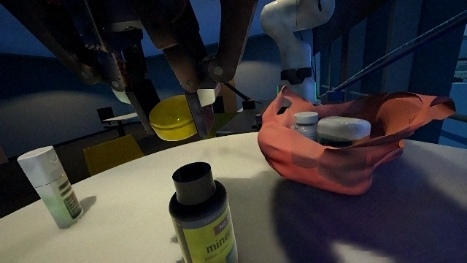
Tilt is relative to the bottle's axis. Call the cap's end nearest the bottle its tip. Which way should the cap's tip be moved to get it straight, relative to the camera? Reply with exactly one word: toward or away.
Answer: toward

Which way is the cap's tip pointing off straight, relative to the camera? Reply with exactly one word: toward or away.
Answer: away

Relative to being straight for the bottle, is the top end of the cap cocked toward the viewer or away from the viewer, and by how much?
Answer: Toward the viewer, 24.4°

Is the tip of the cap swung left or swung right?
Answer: It's swung right.

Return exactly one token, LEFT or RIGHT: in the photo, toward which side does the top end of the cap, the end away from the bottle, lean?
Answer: LEFT

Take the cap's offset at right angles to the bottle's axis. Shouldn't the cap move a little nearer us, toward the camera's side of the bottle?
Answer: Yes

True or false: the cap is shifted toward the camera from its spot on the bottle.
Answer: False
